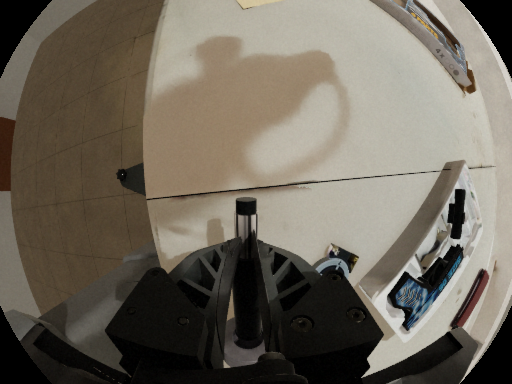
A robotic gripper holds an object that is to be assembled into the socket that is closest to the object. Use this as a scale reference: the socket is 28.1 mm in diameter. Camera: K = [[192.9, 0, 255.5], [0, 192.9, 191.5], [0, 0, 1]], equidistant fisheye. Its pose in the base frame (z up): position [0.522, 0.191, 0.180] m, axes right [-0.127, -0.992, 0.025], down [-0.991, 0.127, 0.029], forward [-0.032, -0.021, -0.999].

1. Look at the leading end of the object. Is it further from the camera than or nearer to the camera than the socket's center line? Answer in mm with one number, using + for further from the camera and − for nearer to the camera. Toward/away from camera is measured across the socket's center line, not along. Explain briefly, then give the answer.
Leading end at (248, 331), socket at (248, 336)
Gap along the axis ≈ 8.0 mm
Pushed straight in, it lands at (248, 335)
Its miss has a component of 0.7 px further from the camera
Scale that way ≈ 0.88 px/mm
Offset = 0.7 / 0.88 = 0.8 mm
So: 0.8

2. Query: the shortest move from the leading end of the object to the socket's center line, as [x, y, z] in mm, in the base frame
[-0.1, 0.7, 0.8]

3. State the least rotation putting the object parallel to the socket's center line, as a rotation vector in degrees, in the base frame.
[-1, -5, 0]

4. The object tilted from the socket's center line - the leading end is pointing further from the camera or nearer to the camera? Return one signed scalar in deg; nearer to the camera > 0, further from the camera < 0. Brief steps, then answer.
If it were straight, the object would be seen about 33° from end-on
It's seen about 38° from end-on
Its back end leans 38 - 33 = 5° further from the camera, so its leading end points nearer to the camera
So: 5

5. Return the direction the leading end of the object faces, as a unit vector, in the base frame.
[-0.98, 0.13, -0.15]

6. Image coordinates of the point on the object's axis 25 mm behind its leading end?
(248, 312)

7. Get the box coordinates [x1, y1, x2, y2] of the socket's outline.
[232, 324, 263, 349]

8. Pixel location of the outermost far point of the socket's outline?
(247, 324)

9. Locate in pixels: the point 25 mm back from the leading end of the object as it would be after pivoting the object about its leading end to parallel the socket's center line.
(247, 314)
